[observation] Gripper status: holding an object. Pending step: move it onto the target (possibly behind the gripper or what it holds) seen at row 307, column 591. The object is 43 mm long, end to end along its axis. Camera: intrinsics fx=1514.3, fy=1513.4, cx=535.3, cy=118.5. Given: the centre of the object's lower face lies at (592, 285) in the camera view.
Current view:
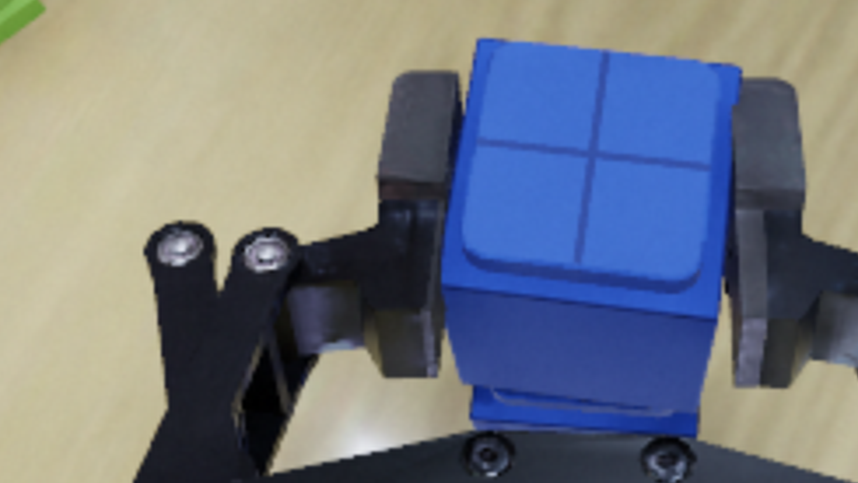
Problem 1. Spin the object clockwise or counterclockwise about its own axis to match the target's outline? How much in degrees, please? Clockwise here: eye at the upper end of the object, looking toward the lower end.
3° counterclockwise
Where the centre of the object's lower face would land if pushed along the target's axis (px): (592, 291)
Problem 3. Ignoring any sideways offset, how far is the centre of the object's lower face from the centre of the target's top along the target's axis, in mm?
Hard to tell from nearly end-on: roughly 0 to 18 mm. A side view would settle it.
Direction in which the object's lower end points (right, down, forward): [0.03, 0.43, 0.90]
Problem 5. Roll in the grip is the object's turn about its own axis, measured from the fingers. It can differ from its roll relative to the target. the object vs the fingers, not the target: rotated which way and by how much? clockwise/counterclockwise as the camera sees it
clockwise, 6°
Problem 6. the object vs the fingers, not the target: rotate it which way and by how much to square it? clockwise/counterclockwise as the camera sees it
counterclockwise, 6°
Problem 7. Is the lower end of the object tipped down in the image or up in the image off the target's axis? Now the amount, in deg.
4° down
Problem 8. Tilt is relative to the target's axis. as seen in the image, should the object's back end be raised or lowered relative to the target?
it should be lowered.
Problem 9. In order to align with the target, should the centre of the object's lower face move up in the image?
No
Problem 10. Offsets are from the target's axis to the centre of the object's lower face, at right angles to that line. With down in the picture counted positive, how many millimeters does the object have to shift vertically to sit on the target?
2.3 mm
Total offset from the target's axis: 2.3 mm
